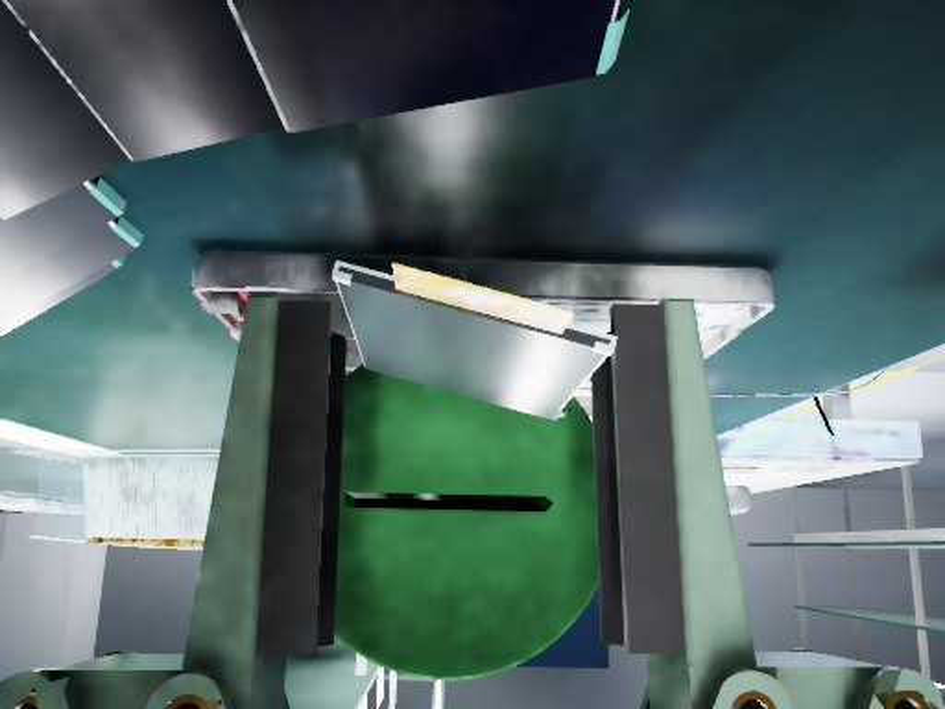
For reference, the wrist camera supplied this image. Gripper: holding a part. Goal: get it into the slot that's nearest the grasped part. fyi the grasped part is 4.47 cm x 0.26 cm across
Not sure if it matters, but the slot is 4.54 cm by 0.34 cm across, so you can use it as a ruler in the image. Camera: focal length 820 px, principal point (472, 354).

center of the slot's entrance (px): (449, 502)
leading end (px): (464, 390)
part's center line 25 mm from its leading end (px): (467, 364)
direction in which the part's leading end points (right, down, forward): [-0.04, 0.24, 0.97]
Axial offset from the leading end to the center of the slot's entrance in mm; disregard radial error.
Hard to tell from nearly end-on: roughly 0 to 14 mm. A side view would help.
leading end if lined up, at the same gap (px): (449, 500)
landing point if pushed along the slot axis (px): (463, 395)
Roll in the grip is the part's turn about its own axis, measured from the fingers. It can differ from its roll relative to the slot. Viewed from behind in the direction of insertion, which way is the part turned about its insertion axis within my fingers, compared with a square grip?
Clockwise
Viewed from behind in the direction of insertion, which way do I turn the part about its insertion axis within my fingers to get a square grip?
Anticlockwise
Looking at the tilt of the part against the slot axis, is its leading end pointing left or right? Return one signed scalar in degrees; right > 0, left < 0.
0
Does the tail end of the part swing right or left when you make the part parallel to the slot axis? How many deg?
0 degrees
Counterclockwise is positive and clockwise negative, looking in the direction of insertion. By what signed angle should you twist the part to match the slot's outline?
+14°
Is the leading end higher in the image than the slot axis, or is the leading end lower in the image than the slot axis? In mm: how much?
23.5 mm higher
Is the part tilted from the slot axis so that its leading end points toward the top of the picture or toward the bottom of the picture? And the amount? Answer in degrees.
1 degree down
